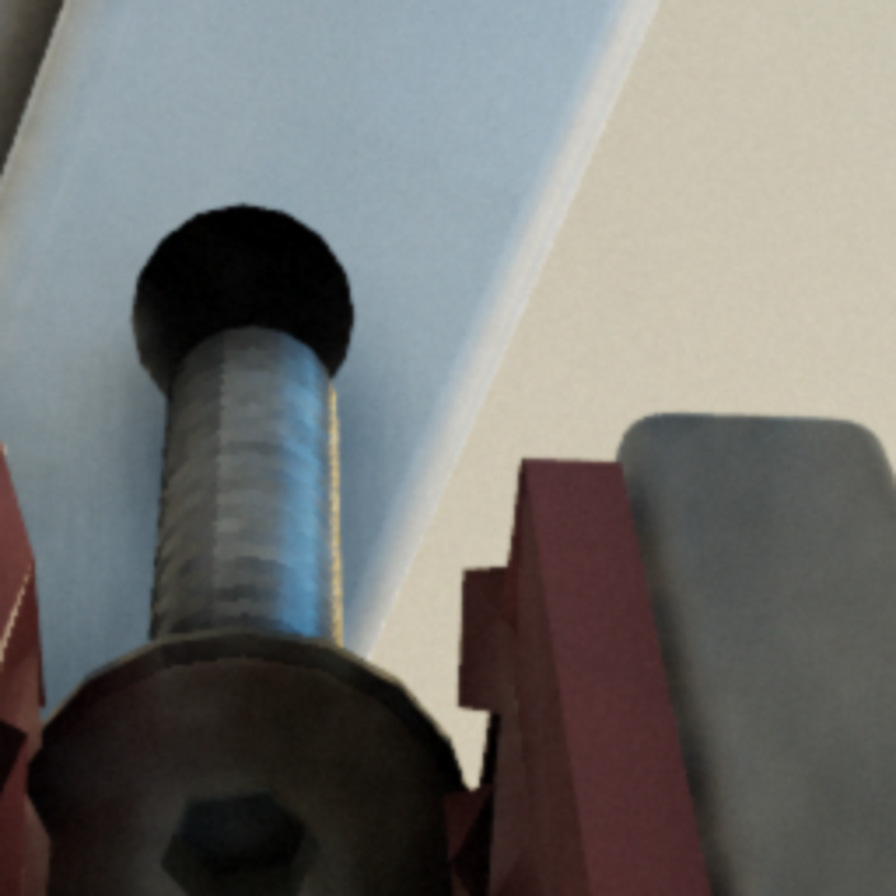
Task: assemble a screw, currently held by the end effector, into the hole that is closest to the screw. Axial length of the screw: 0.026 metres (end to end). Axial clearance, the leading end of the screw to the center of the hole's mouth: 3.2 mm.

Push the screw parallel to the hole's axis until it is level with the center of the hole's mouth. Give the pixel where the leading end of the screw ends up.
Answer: [250, 370]

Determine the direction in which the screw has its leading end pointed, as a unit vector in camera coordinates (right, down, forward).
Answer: [0.03, -0.58, 0.82]

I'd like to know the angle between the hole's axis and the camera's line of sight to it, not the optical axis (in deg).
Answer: 14.5°

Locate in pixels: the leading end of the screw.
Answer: [251, 400]

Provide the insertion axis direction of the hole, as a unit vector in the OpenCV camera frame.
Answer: [0.01, -0.48, 0.88]

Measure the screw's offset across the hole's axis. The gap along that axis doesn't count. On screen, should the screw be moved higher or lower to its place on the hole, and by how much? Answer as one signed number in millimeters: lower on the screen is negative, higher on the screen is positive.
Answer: +1.5 mm

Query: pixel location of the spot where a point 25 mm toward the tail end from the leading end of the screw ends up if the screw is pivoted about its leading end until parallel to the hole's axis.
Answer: [260, 722]

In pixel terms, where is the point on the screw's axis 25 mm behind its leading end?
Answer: [240, 837]

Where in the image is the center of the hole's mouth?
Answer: [242, 318]

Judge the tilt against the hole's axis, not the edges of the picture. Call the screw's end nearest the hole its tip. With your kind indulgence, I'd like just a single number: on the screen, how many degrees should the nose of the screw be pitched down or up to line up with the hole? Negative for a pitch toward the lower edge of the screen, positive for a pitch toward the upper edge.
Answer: -6.3°

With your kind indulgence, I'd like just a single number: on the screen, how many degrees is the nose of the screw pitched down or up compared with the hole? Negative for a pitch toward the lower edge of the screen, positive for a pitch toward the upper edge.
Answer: +6.3°

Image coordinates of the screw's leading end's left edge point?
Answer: [166, 399]

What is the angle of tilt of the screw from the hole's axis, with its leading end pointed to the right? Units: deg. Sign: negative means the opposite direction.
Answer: 0.9
